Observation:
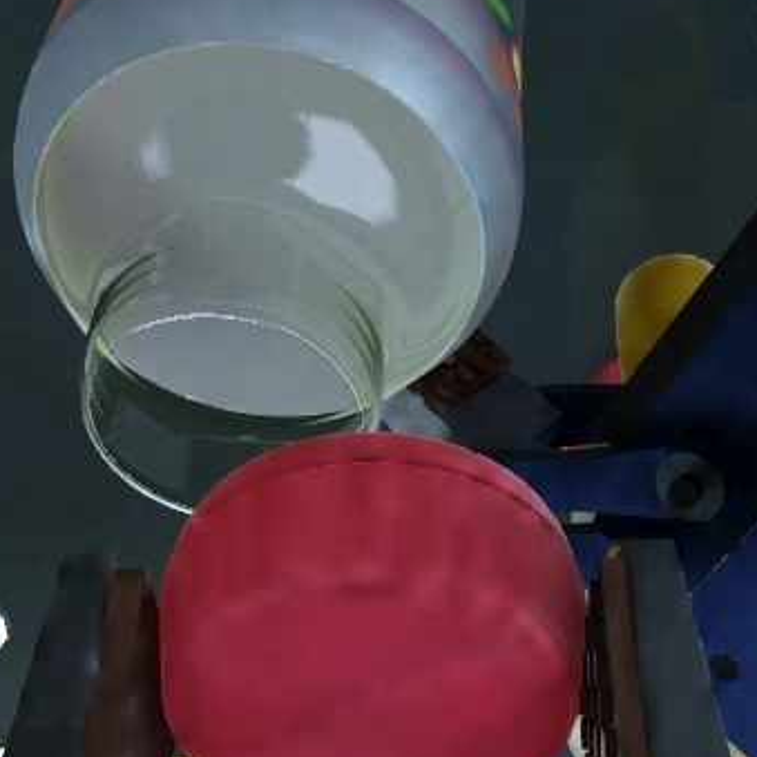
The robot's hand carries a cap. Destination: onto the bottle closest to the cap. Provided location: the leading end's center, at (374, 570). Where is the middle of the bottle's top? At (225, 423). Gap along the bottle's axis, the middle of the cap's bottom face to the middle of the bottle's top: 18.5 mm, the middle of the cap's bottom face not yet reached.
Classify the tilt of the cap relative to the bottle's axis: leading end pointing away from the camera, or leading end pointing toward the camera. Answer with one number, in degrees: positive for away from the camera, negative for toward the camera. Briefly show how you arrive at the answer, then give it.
If it were straight, the cap would be seen about 49° from end-on
It's seen about 47° from end-on
Its back end leans 49 - 47 = 2° toward the camera, so its leading end points away from the camera
Answer: 2
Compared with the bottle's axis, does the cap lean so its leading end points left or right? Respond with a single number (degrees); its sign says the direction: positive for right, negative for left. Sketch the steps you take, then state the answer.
Leading end at (374, 570)
10 mm back along its center line: (372, 650)
If it were straight, that would be at (365, 652)
The difference has a component of 6.3 px right
At about 10.92 px/mm, that's 6.3 / 10.92 = 0.6 mm
Its back end leans asin(0.6 / 10) = 3° that way, so its leading end points left
Answer: -3
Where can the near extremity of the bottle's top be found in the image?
(235, 311)
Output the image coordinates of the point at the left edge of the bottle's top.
(79, 400)
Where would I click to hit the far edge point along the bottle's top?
(216, 521)
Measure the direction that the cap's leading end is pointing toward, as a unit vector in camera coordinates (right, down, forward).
[0.00, -0.76, 0.65]
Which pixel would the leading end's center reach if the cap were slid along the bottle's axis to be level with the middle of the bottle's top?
(388, 435)
